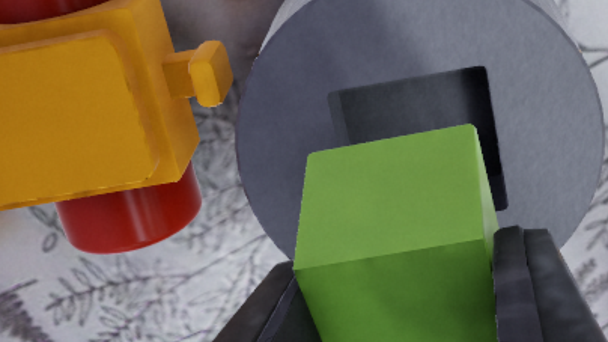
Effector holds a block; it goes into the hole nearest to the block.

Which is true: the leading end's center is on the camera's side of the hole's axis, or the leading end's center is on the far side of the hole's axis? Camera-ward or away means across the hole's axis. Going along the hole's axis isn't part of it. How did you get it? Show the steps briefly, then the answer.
Leading end at (408, 200), hole at (419, 152)
Gap along the axis ≈ 23.5 mm
Pushed straight in, it lands at (409, 141)
Its miss has a component of 11.3 px towards the camera
Scale that way ≈ 5.34 px/mm
Offset = 11.3 / 5.34 = 2.1 mm
Answer: camera's side
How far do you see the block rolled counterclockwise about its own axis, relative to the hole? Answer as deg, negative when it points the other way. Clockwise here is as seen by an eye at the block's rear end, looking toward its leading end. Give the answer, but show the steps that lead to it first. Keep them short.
Across its leading end, its midline runs from (329, 214) to (489, 186)
Matched to the hole, that would run from (328, 212) to (490, 188)
So it's rolled about 2° counterclockwise
Answer: 2
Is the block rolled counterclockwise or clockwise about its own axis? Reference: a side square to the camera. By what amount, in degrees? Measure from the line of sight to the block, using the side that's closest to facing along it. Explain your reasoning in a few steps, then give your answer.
Across its leading end, its midline runs from (329, 214) to (489, 186)
Square to the camera, that would run from (326, 200) to (491, 200)
So it's rolled about 13° counterclockwise
Answer: 13° counterclockwise
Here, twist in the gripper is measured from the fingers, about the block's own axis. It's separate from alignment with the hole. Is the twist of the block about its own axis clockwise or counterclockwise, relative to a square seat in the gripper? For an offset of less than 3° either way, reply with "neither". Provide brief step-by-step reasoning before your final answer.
Across its leading end, its midline runs from (329, 214) to (489, 186)
Square in the fingers, that would run from (328, 213) to (490, 187)
So it's rolled about 1° counterclockwise
Answer: neither
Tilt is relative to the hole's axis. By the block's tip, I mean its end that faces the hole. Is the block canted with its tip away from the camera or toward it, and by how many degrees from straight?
Tip toward the camera, 14°
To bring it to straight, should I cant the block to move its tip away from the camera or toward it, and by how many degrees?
Tip away from the camera, 14°
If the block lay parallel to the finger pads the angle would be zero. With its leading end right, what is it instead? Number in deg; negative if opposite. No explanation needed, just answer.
0
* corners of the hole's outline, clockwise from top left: (325, 92), (485, 64), (509, 209), (358, 233)
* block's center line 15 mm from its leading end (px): (408, 269)
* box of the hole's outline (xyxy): [325, 64, 509, 233]
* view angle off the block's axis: 40°
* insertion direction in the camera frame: [0.01, -0.41, 0.91]
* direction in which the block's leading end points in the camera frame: [0.00, -0.62, 0.78]
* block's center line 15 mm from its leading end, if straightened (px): (407, 247)
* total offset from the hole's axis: 2.8 mm
